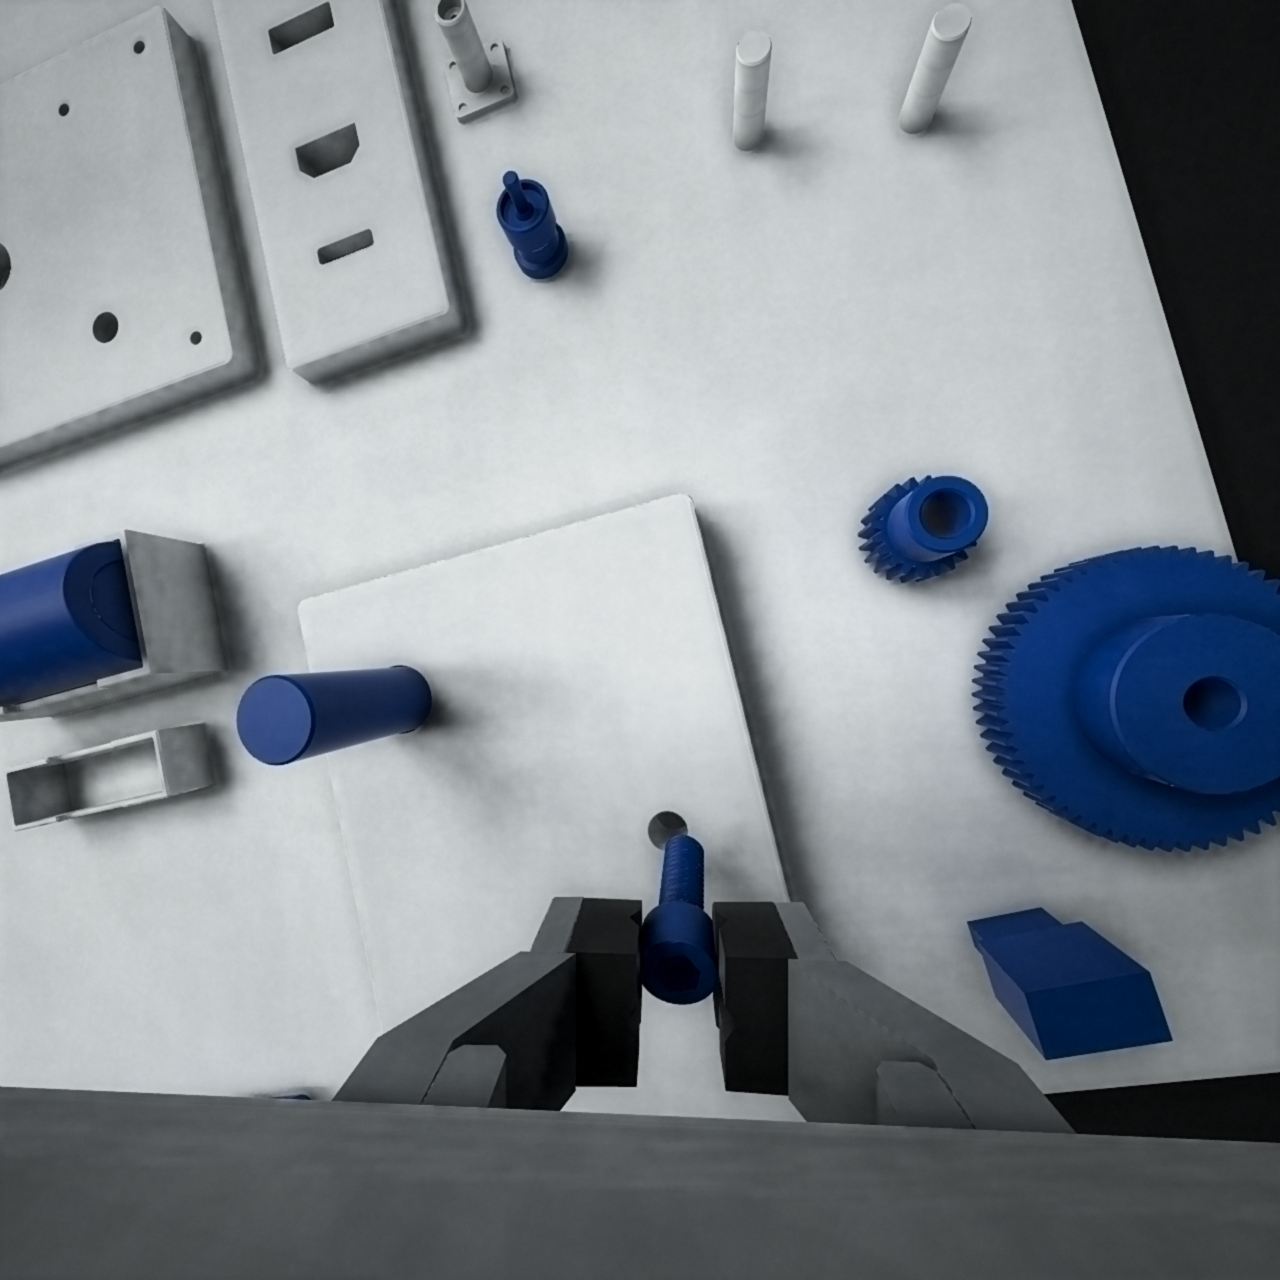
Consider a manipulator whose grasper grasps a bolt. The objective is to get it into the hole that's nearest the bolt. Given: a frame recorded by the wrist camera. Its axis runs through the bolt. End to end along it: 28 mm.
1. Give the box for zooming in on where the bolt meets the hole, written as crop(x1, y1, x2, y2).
crop(610, 790, 810, 990)
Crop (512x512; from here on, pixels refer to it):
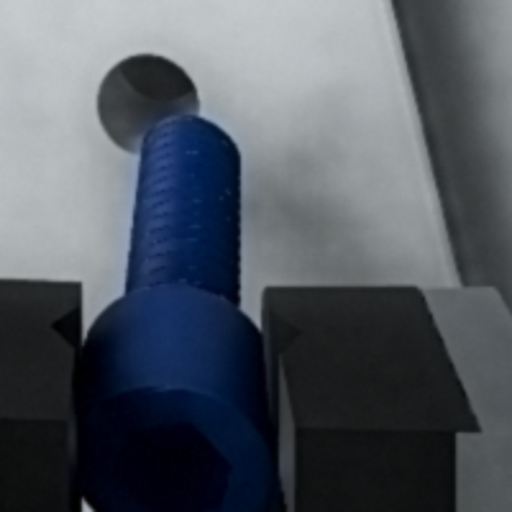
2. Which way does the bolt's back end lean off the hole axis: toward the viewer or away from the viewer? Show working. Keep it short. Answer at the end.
Leading end at [190, 154]
20 mm back along its center line: [178, 357]
If it were straight, that would be at [171, 279]
The difference has a component of 80.0 px away from the viewer
At about 15.05 px/mm, that's 80.0 / 15.05 = 5.3 mm
Its back end leans asin(5.3 / 20) = 15° that way, so its leading end points toward the viewer
Answer: away
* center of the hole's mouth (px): [148, 106]
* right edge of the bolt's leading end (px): [240, 165]
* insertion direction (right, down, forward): [0.15, 0.01, 0.99]
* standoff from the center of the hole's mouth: 9.2 mm
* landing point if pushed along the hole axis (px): [196, 112]
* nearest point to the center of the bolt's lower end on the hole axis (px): [138, 148]
